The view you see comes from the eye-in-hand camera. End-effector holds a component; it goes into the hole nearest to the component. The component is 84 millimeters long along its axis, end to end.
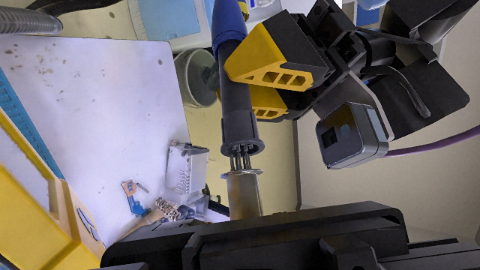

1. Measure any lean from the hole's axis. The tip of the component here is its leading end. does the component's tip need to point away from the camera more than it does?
yes
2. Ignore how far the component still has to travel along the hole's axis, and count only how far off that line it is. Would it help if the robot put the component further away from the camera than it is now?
No
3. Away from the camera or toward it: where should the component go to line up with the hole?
Toward it
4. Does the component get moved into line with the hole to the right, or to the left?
right
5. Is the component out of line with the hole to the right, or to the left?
left
